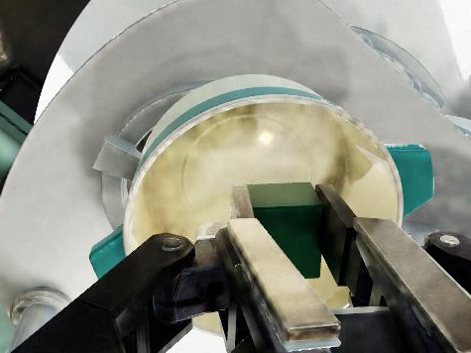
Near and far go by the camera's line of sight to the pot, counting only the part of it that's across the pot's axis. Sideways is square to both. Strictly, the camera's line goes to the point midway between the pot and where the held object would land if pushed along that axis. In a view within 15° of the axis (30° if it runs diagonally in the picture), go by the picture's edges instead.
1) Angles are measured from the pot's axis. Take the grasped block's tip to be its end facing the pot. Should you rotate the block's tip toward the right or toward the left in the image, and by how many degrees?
Toward the left, 2.1°
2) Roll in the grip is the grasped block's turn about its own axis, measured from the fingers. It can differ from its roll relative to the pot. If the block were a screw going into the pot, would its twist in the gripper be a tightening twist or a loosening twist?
It would be a loosening twist of 2.5 degrees.
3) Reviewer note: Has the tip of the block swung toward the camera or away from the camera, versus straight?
The tip has swung 4.3° away from the camera.
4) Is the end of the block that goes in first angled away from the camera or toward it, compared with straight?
away
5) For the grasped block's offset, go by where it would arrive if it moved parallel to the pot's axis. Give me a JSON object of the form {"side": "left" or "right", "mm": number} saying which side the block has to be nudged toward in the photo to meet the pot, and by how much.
{"side": "left", "mm": 5.7}
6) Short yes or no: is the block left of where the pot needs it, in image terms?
No
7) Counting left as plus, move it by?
5.7 mm
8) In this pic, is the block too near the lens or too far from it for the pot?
Too near
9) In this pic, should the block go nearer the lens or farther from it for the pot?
Farther
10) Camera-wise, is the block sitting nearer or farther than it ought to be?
nearer
